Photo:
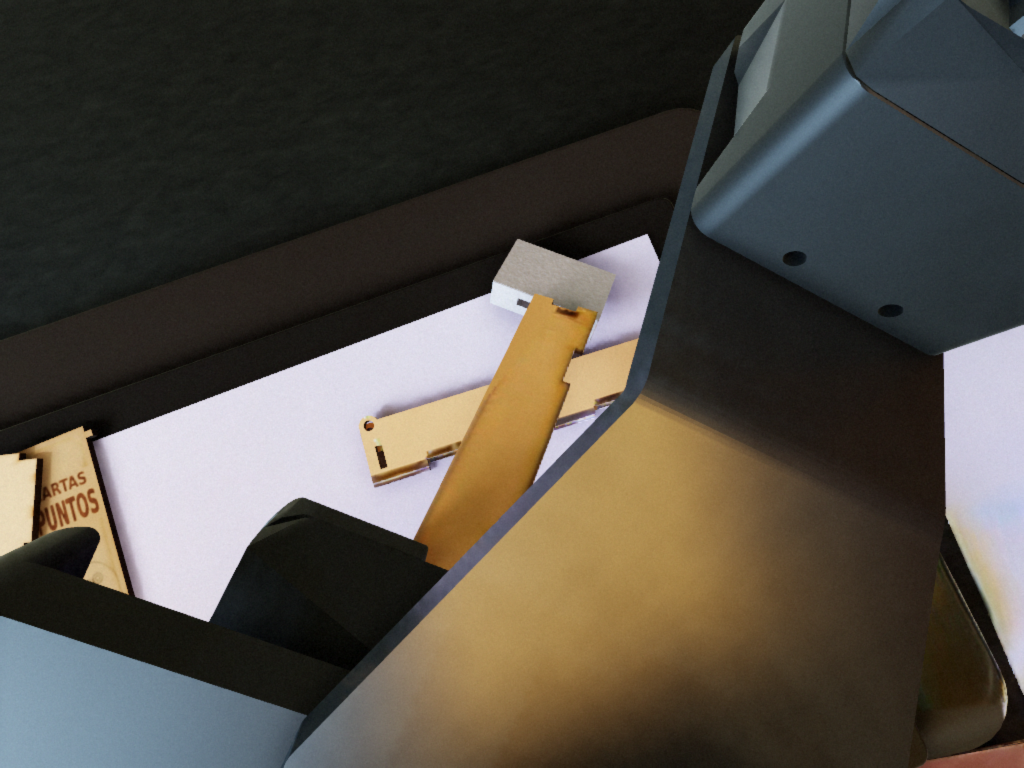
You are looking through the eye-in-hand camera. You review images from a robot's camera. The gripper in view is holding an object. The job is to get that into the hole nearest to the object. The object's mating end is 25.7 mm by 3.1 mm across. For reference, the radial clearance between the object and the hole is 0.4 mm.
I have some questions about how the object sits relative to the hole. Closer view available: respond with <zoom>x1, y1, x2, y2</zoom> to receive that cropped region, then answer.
<zoom>460, 190, 740, 470</zoom>
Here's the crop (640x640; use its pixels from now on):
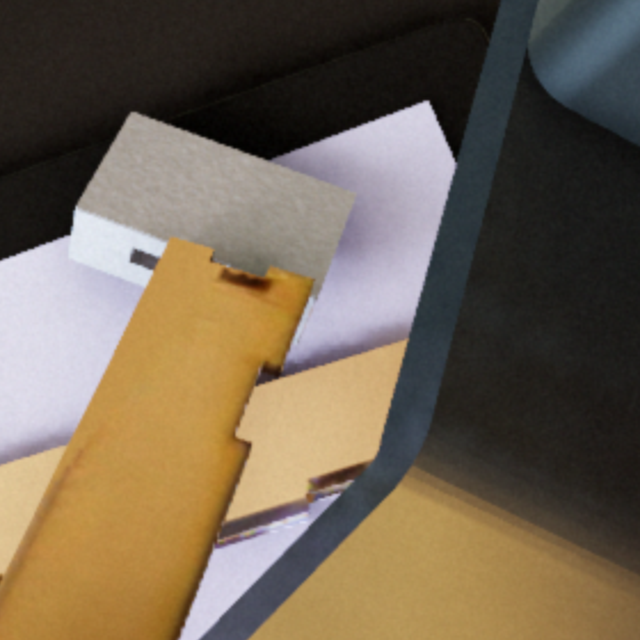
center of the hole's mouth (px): [198, 280]
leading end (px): [241, 263]
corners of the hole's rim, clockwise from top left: [132, 247], [270, 299], [265, 313], [128, 261]
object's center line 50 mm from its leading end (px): [140, 493]
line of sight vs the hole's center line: 46 degrees
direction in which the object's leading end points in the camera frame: [0.35, -0.76, 0.54]
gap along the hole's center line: 3 mm
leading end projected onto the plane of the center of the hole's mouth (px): [245, 253]
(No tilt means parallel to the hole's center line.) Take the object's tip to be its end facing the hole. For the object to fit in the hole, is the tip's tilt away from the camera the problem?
No
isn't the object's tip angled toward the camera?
yes
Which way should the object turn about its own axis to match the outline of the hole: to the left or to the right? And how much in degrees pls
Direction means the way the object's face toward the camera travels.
right, 6 degrees
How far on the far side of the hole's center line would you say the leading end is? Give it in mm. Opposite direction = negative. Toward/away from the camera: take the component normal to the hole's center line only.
-11
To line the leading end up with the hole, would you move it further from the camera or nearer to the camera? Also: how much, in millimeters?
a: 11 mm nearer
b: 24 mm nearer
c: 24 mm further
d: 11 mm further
d
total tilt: 2 degrees
